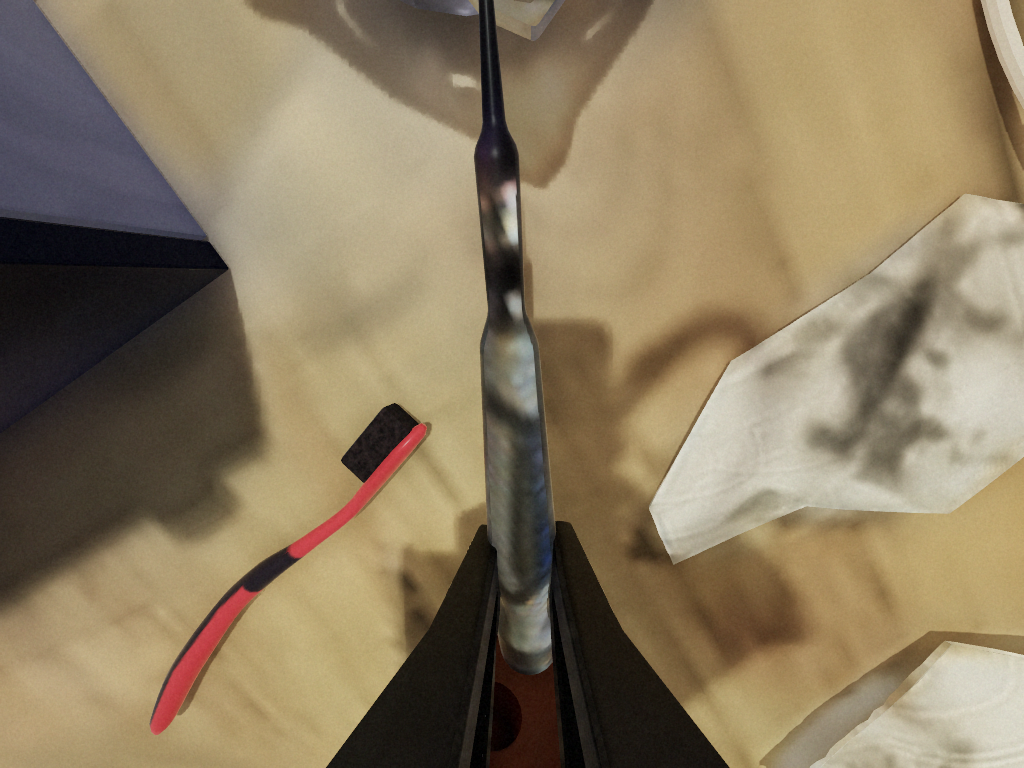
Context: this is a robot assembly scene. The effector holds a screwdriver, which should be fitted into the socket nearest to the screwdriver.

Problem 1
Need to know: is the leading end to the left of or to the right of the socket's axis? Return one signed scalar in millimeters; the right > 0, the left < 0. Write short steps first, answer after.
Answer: Leading end at (528, 642), socket at (490, 713)
Gap along the axis ≈ 26.1 mm
Pushed straight in, it lands at (513, 706)
Its miss has a component of 20.8 px to the right
Scale that way ≈ 3.32 px/mm
Offset = 20.8 / 3.32 = 6.3 mm
Final answer: 6.3

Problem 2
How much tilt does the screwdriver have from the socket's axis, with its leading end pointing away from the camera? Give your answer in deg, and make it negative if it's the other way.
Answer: 16

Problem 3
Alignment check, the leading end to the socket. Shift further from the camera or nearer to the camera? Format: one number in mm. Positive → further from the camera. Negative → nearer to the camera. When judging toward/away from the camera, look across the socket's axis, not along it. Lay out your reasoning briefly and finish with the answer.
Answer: Leading end at (528, 642), socket at (490, 713)
Gap along the axis ≈ 26.1 mm
Pushed straight in, it lands at (513, 706)
Its miss has a component of 14.1 px further from the camera
Scale that way ≈ 3.42 px/mm
Offset = 14.1 / 3.42 = 4.1 mm
Final answer: -4.1
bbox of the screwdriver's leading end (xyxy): [499, 613, 558, 675]
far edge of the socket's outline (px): (498, 682)
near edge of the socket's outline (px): (480, 749)
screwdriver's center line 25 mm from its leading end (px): (525, 588)
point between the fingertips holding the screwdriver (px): (524, 537)
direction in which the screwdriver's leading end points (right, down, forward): [0.06, 0.88, 0.47]
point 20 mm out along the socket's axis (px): (501, 663)
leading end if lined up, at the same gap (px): (505, 647)
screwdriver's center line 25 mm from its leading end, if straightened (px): (545, 572)
